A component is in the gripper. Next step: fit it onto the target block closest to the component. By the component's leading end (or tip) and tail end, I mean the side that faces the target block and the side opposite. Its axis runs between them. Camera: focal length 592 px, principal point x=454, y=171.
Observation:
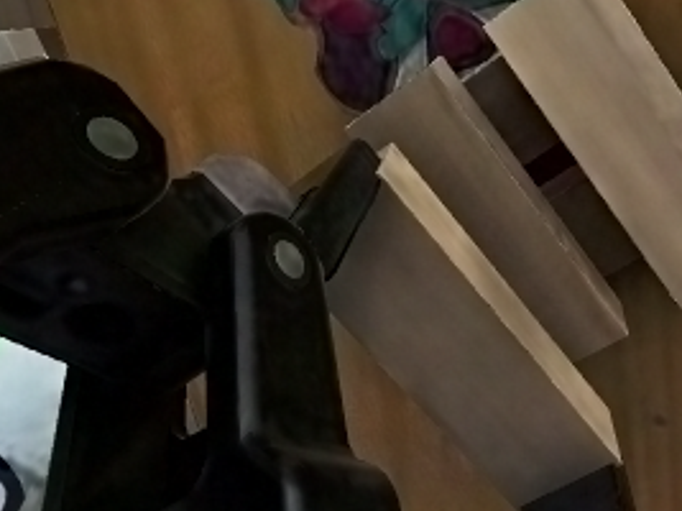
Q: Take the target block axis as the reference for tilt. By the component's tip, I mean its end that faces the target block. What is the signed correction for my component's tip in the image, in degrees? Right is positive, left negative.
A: 6°
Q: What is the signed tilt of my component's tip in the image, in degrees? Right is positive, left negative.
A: -6°
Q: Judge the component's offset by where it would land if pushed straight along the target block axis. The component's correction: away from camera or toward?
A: Toward the camera.
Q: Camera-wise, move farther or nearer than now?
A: Nearer
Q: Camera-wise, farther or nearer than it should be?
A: Farther
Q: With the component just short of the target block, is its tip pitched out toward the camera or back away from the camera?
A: Out toward the camera
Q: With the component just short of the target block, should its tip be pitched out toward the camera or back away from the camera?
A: Back away from the camera
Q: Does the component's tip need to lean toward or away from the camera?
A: It needs to lean away from the camera.
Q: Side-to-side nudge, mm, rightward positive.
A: 2 mm
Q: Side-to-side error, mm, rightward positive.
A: -2 mm
